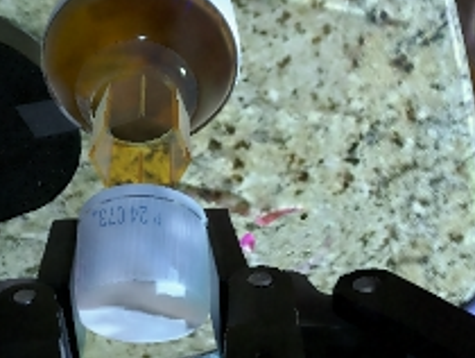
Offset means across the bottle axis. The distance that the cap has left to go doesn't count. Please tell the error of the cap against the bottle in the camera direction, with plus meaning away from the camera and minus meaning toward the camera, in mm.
+7.9 mm
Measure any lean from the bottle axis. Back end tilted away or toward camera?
away
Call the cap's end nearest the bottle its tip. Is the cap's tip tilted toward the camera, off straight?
Yes.
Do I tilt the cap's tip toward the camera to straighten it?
No.
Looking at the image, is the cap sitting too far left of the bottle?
No
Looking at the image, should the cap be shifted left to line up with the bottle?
Yes
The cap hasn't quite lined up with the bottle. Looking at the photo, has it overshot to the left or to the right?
It has overshot to the right.
